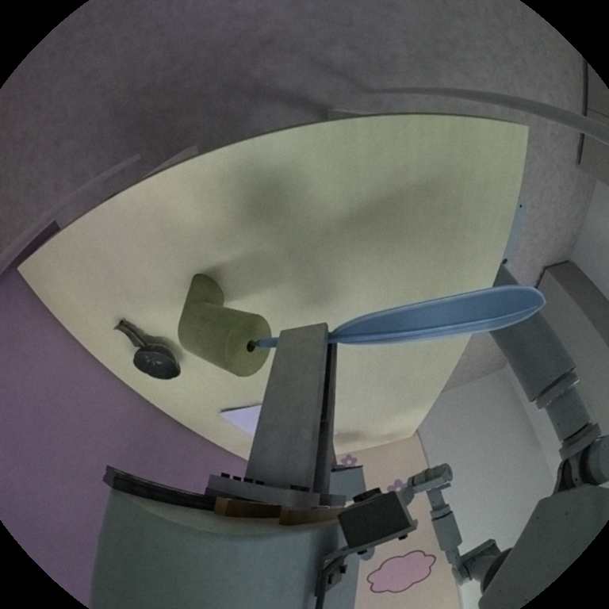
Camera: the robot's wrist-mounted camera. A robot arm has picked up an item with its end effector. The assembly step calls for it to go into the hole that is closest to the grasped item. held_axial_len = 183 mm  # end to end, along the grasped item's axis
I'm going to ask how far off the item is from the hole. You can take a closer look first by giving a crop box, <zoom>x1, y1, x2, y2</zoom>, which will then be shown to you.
<zoom>210, 270, 310, 370</zoom>
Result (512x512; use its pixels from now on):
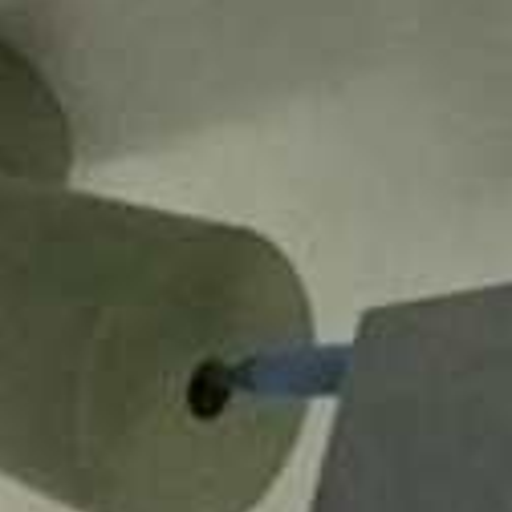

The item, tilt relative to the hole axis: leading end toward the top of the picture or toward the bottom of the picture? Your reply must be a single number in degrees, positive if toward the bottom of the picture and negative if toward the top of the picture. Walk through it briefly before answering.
Leading end at [210, 379]
10 mm back along its center line: [269, 374]
If it were straight, that would be at [265, 396]
The difference has a component of 22.5 px toward the top of the picture
At about 7.58 px/mm, that's 22.5 / 7.58 = 3.0 mm
Its tail end leans asin(3.0 / 10) = 17° that way, so its leading end points toward the bottom of the picture
So: 17

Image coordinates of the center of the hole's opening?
[210, 390]

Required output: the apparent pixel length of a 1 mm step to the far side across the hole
4.8

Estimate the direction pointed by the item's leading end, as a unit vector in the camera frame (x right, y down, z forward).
[-0.88, 0.15, 0.45]

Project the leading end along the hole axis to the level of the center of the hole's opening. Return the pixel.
[203, 376]
